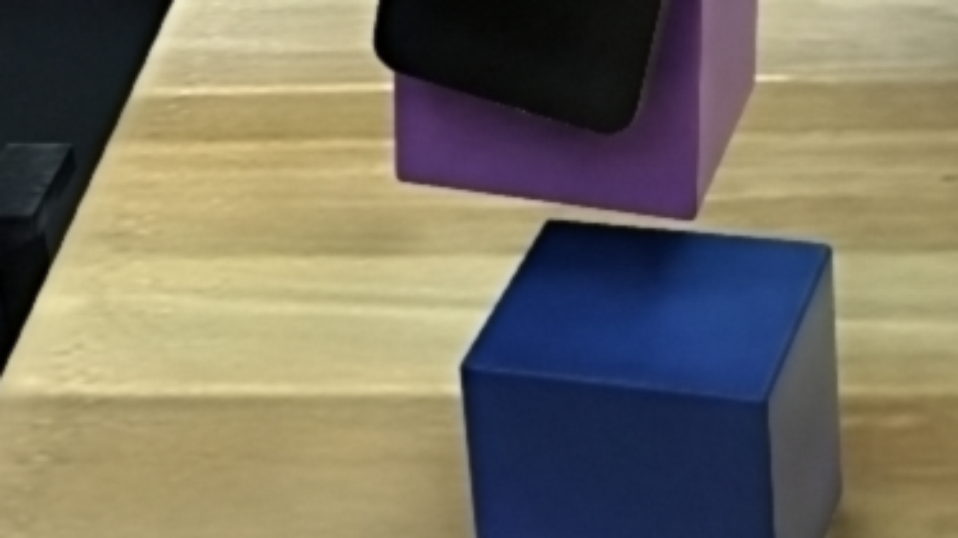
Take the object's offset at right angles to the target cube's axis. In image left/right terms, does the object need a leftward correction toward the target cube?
No

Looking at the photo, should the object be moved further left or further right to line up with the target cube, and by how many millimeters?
Further right, 5 mm

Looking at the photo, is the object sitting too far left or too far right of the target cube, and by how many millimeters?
Too far left, 5 mm

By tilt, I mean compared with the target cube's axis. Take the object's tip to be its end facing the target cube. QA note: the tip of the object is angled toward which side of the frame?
Left

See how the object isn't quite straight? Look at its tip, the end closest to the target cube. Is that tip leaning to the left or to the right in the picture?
Left

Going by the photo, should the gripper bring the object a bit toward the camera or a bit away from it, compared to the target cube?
A bit toward the camera, 12 mm.

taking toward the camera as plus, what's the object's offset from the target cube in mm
-12 mm

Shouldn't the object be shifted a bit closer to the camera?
Yes

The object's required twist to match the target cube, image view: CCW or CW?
CW
